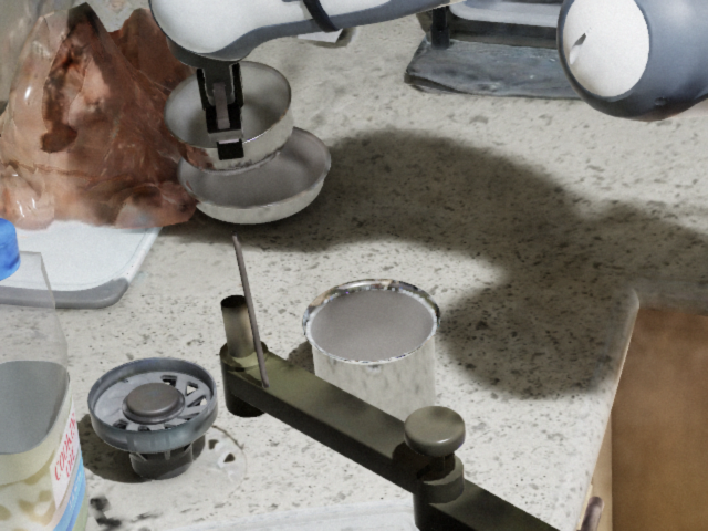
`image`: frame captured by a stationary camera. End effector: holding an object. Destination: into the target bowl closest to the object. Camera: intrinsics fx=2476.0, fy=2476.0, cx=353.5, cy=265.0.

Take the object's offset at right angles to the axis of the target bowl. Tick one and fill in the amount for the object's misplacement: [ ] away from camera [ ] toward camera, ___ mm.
Away from camera, 11.5 mm
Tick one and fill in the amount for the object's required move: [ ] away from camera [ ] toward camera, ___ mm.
Toward camera, 11.5 mm
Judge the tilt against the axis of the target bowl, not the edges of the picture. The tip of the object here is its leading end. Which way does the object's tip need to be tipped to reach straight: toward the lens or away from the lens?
Toward the lens, by 8°.
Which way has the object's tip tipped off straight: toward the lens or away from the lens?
Away from the lens, by 8°.
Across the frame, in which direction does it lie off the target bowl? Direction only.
left
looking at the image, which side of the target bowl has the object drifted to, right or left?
left
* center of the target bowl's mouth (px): (253, 163)
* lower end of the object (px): (237, 140)
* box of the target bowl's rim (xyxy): [180, 124, 326, 205]
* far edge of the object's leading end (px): (232, 106)
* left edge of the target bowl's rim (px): (180, 171)
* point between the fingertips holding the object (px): (231, 152)
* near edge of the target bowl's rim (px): (258, 204)
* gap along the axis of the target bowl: 18.4 mm
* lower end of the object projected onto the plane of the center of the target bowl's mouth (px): (239, 157)
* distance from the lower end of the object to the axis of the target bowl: 16.5 mm
